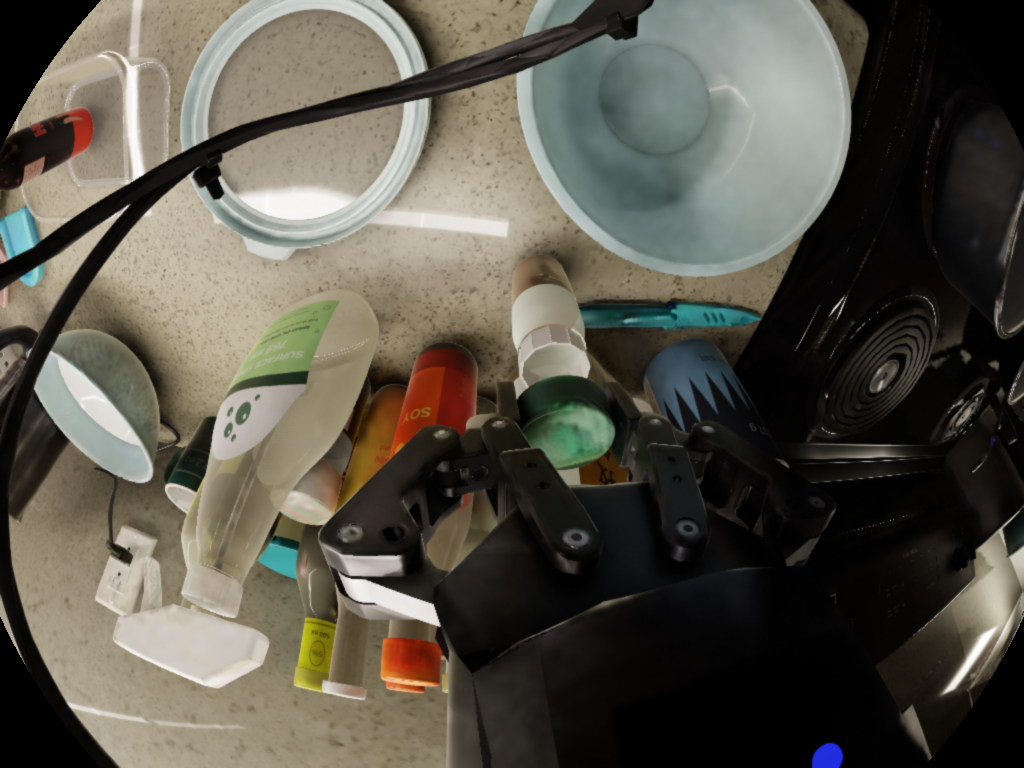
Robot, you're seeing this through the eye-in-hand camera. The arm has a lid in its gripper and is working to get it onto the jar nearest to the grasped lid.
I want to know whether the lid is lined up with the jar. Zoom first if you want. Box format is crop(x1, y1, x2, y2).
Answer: crop(470, 310, 650, 490)
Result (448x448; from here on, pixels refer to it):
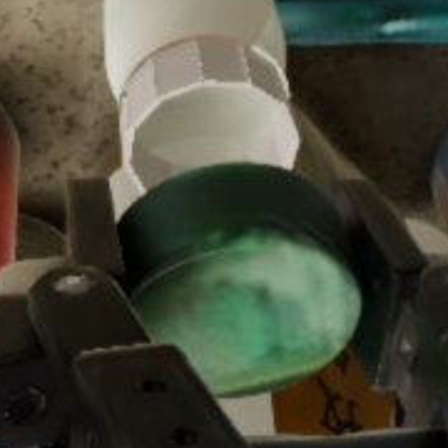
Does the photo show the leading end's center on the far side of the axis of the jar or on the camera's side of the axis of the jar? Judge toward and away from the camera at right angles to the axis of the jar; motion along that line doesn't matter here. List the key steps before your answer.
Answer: Leading end at (225, 251), jar at (211, 151)
Gap along the axis ≈ 34.2 mm
Pushed straight on, it lands at (204, 126)
Its miss has a component of 26.4 px towards the camera
Scale that way ≈ 3.82 px/mm
Offset = 26.4 / 3.82 = 6.9 mm
So: Camera's side
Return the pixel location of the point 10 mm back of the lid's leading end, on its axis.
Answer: (233, 295)
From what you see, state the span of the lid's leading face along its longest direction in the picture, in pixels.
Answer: 239
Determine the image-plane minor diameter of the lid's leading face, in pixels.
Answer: 164
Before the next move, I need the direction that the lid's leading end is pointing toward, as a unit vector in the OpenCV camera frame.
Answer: [-0.04, -0.68, 0.73]
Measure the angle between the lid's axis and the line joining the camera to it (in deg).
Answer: 48
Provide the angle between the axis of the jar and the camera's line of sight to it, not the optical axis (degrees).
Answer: 41
